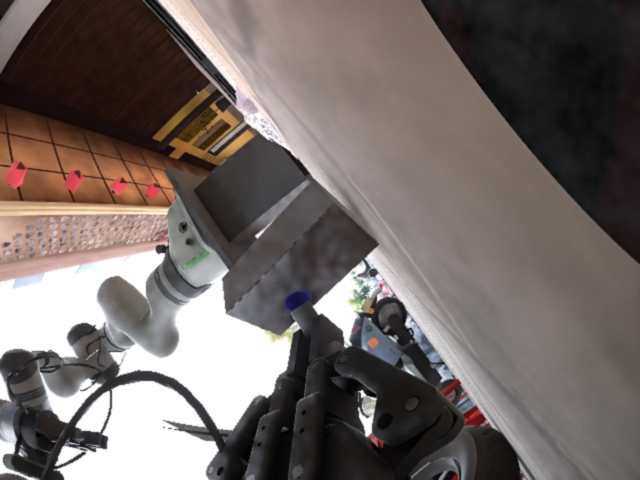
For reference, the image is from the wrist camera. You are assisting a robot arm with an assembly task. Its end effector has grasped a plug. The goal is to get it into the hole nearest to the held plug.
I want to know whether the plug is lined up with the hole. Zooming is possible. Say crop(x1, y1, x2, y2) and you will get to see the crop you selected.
crop(250, 260, 350, 360)
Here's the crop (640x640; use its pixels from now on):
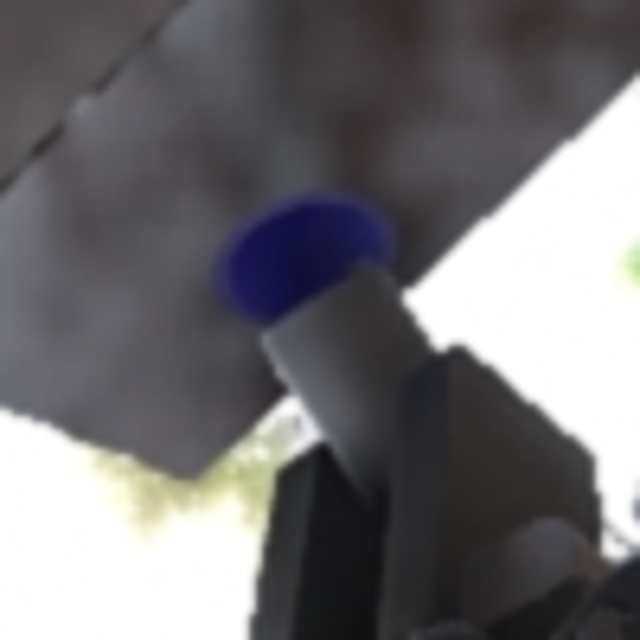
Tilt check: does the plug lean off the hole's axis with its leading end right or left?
Left
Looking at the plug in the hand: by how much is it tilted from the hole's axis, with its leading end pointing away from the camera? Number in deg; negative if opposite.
-33
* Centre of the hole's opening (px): (306, 261)
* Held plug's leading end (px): (316, 292)
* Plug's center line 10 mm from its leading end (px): (369, 375)
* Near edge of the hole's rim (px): (286, 209)
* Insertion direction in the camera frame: [-0.32, -0.54, 0.78]
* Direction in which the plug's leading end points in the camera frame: [-0.54, -0.79, 0.28]
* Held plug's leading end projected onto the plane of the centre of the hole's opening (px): (308, 271)
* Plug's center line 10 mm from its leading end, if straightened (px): (344, 364)
